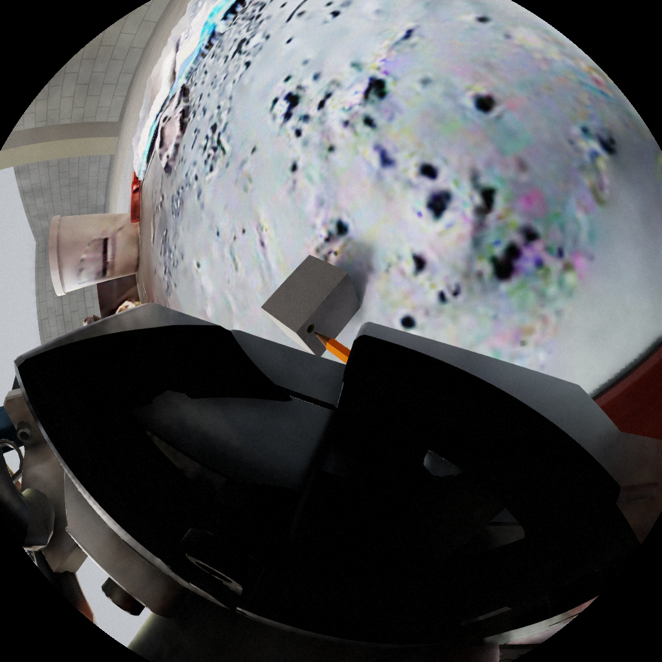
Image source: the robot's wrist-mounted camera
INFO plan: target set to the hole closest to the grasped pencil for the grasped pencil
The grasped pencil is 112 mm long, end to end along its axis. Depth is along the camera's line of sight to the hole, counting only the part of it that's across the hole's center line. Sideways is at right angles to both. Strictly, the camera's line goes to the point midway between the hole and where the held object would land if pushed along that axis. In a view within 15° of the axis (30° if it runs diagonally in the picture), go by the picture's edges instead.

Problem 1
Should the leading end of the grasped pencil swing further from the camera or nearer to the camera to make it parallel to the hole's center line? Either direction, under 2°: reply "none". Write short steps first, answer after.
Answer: If it were straight, the grasped pencil would be seen about 58° from end-on
It's seen about 43° from end-on
Its rear end leans 58 - 43 = 15° nearer to the camera, so its leading end points further from the camera
=> nearer
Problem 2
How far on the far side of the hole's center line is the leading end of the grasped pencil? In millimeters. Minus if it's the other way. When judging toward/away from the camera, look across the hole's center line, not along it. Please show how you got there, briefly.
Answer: Leading end at (313, 331), hole at (310, 328)
Gap along the axis ≈ 0.1 mm
Pushed straight in, it lands at (313, 331)
Its miss has a component of 4.3 px further from the camera
Scale that way ≈ 0.93 px/mm
Offset = 4.3 / 0.93 = 4.6 mm
=> 4.6
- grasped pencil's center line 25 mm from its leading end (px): (340, 350)
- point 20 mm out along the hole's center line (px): (336, 346)
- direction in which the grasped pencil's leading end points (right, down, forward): [-0.60, -0.40, 0.69]
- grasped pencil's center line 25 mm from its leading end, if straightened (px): (346, 353)
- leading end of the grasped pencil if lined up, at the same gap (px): (310, 328)
